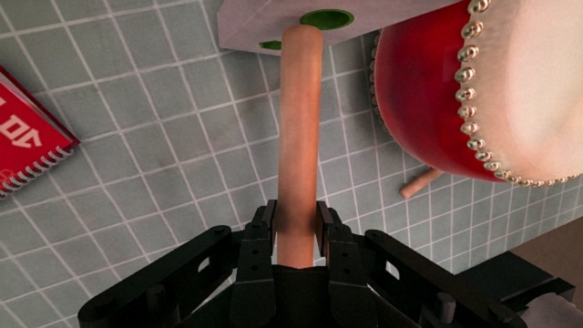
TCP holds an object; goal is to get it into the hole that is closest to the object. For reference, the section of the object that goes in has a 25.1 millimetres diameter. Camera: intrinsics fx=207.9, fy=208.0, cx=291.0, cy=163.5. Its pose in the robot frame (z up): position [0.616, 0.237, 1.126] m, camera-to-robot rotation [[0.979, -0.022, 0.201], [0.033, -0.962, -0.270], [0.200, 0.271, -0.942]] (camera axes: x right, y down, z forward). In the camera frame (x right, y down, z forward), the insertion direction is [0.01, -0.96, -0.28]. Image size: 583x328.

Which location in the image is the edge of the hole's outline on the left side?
x=303, y=21
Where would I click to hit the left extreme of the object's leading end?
x=282, y=31
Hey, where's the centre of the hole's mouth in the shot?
x=326, y=20
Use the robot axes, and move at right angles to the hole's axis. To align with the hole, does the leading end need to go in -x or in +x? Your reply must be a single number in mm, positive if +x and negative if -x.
14
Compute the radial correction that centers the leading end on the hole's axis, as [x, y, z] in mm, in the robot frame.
[14.4, 0.4, 1.7]
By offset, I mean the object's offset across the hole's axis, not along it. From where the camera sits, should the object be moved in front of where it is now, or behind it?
behind
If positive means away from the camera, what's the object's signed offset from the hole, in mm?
-3 mm
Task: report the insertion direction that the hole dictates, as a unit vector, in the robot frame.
[-0.02, 1.00, 0.00]
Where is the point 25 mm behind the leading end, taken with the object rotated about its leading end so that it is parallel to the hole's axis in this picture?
x=301, y=76
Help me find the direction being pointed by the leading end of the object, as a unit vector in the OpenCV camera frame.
[0.02, -0.98, -0.21]
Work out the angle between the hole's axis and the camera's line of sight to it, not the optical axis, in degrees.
71.5
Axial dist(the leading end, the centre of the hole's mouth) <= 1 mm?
No
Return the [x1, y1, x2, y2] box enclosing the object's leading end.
[282, 22, 321, 38]
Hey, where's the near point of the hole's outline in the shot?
x=328, y=11
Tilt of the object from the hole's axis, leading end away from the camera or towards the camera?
Away
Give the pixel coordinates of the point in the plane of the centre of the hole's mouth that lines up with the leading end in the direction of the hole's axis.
x=302, y=19
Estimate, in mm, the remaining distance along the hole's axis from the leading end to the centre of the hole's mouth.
6 mm
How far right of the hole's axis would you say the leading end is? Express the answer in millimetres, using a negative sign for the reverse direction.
-14
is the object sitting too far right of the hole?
no
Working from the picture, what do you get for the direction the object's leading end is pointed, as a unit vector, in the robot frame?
[0.00, 1.00, -0.06]
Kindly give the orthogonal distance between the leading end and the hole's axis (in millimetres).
15
